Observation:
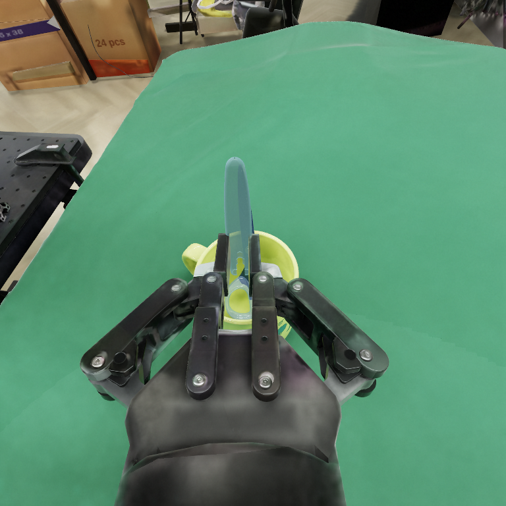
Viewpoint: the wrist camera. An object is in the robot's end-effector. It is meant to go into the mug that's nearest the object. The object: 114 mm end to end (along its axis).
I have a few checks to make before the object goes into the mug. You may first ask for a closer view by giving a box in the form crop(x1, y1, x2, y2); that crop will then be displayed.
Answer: crop(150, 180, 330, 360)
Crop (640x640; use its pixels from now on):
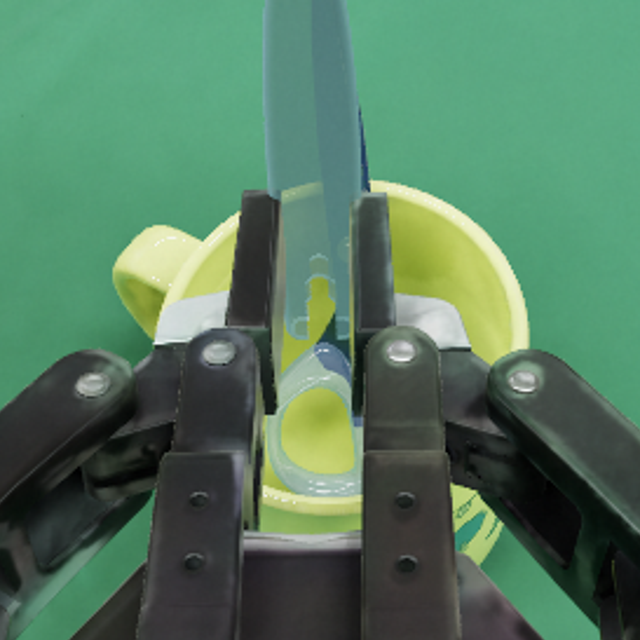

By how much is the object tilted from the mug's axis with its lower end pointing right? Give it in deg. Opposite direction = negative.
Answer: -6

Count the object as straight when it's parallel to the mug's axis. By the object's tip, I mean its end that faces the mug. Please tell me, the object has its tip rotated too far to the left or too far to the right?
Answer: Too far to the left.
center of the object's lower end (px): (322, 328)
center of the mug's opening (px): (338, 328)
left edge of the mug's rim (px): (166, 372)
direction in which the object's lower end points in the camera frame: [-0.01, 0.53, 0.85]
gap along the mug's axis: 1.7 mm
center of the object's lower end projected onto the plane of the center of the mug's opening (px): (323, 331)
